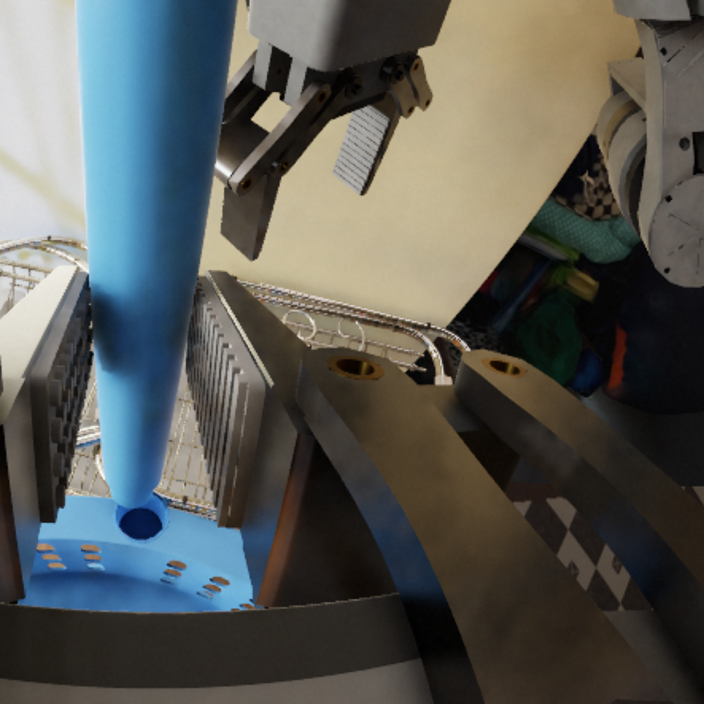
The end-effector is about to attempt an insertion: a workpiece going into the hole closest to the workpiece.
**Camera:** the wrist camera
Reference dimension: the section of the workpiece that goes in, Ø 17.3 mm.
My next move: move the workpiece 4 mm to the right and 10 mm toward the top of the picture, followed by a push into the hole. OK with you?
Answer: Not yet. That move goes the wrong way. Tilt the workpiece's rear end 5° toward the bottom of the picture, pivoting on its leading end. Shift the workpiece 4 mm to the right and 10 mm toward the bottom of the picture. Then slide it straight in.
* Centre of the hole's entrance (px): (141, 515)
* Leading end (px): (131, 488)
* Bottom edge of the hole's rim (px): (141, 539)
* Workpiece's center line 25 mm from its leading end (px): (133, 463)
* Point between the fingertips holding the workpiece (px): (141, 325)
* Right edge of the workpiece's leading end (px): (153, 488)
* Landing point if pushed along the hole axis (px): (131, 490)
